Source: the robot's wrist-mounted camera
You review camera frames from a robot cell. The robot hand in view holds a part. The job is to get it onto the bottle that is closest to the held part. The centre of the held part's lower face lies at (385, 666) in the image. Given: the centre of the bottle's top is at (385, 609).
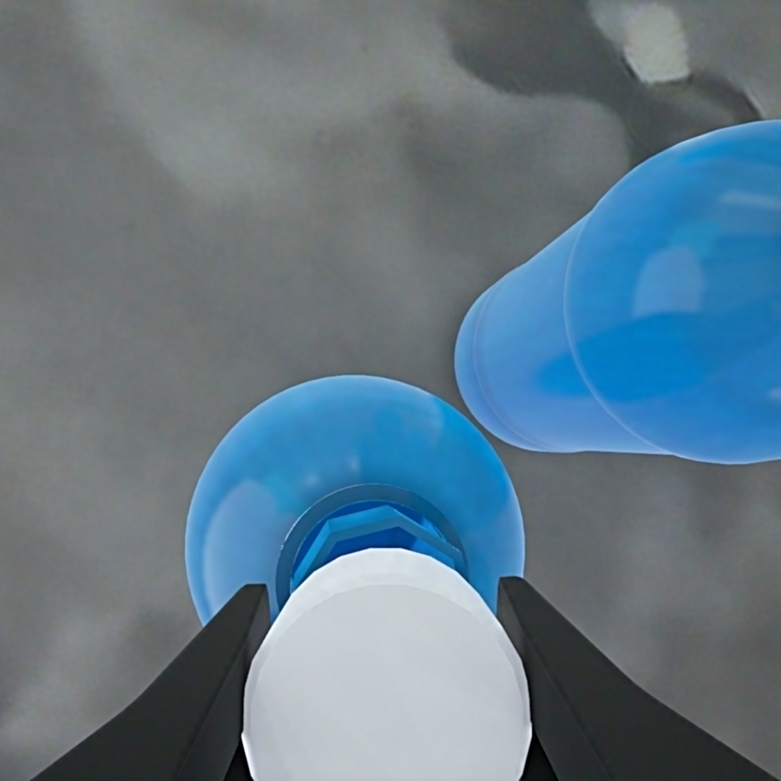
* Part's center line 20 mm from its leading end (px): (386, 711)
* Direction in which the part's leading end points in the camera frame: [-0.01, 0.07, 1.00]
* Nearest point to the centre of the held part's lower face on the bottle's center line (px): (387, 613)
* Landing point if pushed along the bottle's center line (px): (383, 660)

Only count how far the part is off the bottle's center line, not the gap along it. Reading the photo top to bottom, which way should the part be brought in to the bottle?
Toward the top

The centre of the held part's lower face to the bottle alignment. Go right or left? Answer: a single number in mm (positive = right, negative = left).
+0.3

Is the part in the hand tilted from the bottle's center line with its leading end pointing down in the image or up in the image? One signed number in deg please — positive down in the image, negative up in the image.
+1

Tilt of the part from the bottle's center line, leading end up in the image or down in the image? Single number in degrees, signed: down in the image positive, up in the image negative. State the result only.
+1

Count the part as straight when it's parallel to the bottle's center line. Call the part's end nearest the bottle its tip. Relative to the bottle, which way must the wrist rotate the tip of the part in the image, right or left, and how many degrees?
Left, 4 degrees
